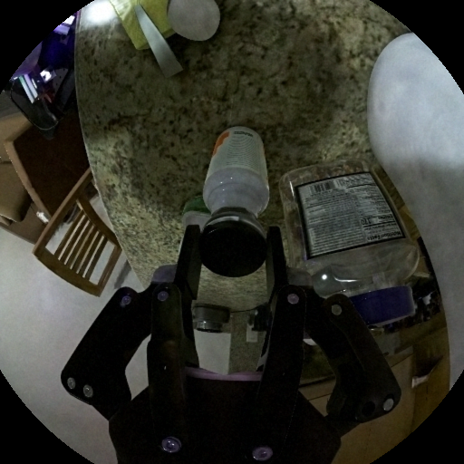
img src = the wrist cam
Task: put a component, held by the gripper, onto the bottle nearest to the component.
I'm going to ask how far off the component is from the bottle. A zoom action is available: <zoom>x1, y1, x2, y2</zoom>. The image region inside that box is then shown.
<zoom>170, 190, 290, 310</zoom>
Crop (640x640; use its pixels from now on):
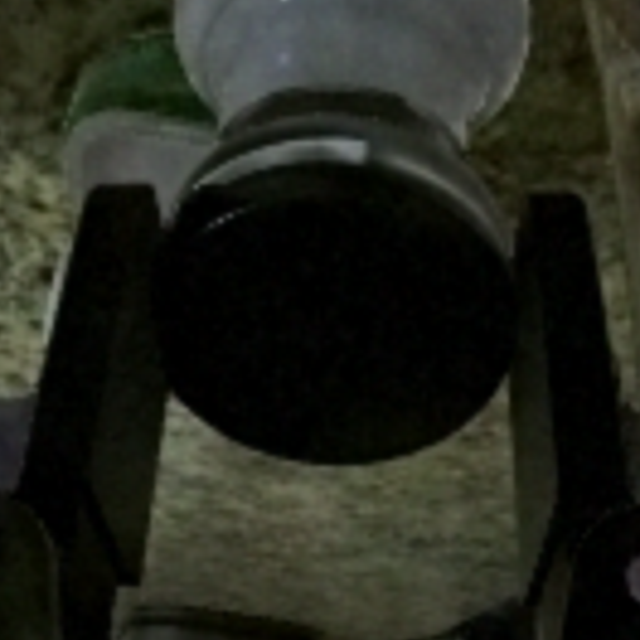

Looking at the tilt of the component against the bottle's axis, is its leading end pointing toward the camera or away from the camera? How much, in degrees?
away, 20°

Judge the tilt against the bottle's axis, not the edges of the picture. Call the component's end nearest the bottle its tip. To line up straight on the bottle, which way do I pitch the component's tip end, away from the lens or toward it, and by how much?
Toward the lens, 20°

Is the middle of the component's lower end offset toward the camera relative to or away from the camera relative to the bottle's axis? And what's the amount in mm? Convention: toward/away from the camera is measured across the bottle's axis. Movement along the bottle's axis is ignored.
toward, 0.4 mm

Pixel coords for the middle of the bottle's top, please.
[339, 171]

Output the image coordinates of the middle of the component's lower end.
[335, 264]

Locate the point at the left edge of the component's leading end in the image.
[164, 249]

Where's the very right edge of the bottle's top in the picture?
[467, 181]

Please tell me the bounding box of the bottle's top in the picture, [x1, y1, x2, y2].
[212, 83, 467, 242]

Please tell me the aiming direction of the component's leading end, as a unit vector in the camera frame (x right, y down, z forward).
[0.06, -0.56, 0.82]

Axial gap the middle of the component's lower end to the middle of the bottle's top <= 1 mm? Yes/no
no

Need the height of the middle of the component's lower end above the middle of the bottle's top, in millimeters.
14.0 mm

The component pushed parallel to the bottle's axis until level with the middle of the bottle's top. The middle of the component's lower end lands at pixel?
[342, 169]
